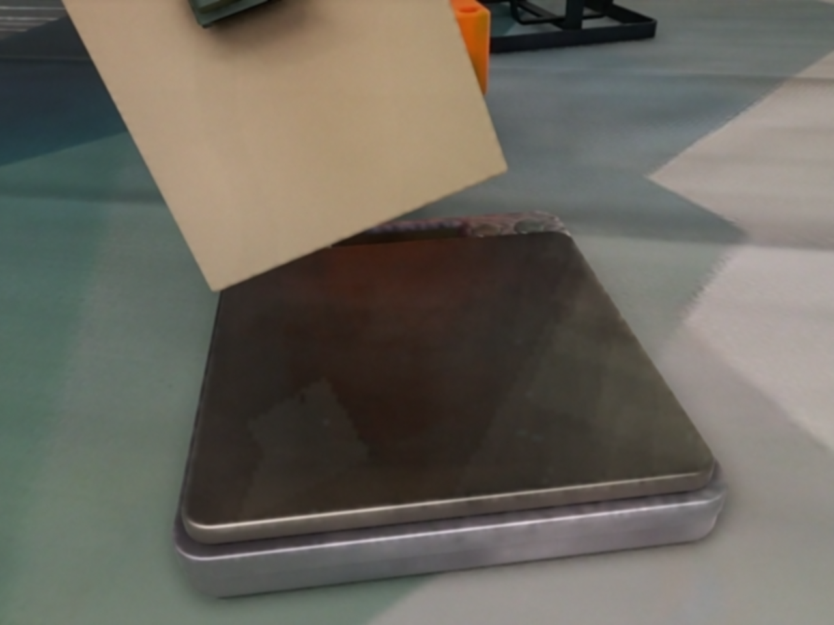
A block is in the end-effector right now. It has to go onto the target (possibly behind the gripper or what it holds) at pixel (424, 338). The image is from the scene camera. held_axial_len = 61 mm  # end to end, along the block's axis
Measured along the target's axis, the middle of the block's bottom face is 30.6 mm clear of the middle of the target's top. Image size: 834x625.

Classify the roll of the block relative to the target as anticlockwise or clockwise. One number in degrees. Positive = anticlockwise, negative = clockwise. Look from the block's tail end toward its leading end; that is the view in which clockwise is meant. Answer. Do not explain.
2
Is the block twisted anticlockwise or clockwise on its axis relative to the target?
anticlockwise
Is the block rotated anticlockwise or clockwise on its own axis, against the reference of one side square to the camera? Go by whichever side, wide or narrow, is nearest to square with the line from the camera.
clockwise
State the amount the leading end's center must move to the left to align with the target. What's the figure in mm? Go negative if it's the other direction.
-13.7
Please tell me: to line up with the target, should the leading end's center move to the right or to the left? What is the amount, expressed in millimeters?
right, 13.7 mm
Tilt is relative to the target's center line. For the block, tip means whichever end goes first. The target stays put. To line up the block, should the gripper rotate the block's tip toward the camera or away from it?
Rotate the tip 14° away from the camera.
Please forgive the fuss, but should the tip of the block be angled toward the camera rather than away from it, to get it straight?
No
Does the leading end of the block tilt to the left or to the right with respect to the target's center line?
right
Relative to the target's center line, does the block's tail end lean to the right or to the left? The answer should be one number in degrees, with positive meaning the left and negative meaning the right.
19
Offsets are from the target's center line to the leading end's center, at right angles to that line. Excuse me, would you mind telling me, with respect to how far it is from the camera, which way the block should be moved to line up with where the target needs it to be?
Nearer the camera
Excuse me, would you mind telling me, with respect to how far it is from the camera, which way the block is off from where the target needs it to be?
Too far from the camera
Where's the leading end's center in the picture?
(357, 204)
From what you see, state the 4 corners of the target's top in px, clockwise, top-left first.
(228, 253), (568, 226), (729, 472), (172, 534)
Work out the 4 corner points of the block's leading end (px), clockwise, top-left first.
(250, 227), (461, 140), (510, 171), (212, 294)
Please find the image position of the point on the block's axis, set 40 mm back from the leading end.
(281, 26)
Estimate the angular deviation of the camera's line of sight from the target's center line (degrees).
54 deg
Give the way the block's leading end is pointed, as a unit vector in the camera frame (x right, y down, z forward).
[0.37, 0.87, 0.33]
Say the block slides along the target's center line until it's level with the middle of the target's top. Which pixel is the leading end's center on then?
(366, 317)
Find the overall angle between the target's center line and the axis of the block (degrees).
23 deg
